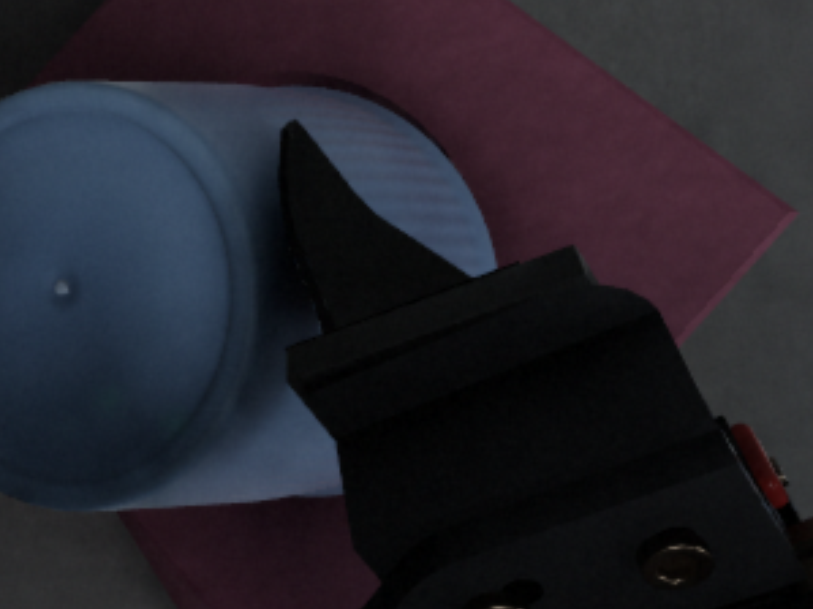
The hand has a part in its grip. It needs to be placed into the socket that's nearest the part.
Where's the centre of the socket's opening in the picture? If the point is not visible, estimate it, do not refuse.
[282, 260]

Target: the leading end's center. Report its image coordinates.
[293, 282]

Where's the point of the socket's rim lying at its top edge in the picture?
[271, 71]

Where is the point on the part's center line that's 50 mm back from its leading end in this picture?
[210, 285]

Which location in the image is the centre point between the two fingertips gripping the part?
[130, 241]

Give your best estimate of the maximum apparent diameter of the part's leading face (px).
411 px

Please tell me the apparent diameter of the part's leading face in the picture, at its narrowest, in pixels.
380 px

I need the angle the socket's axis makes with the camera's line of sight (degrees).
12 degrees

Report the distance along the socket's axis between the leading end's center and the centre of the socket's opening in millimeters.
Hard to tell from nearly end-on: about 0 to 26 mm. A side view would settle it.

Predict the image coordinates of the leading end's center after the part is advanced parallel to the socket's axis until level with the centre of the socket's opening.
[299, 285]

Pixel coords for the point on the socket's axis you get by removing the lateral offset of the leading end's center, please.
[276, 256]

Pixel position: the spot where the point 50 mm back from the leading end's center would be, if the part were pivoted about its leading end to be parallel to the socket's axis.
[245, 256]

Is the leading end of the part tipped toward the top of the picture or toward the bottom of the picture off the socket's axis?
Up

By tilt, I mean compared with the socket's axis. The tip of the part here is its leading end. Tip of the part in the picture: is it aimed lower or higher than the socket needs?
higher

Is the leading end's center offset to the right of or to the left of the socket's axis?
Right

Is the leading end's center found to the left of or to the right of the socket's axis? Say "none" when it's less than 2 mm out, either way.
Right

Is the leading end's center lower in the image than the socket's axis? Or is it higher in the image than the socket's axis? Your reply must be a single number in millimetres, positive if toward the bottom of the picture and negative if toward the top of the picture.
6

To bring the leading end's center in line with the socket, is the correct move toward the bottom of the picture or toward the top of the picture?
Up
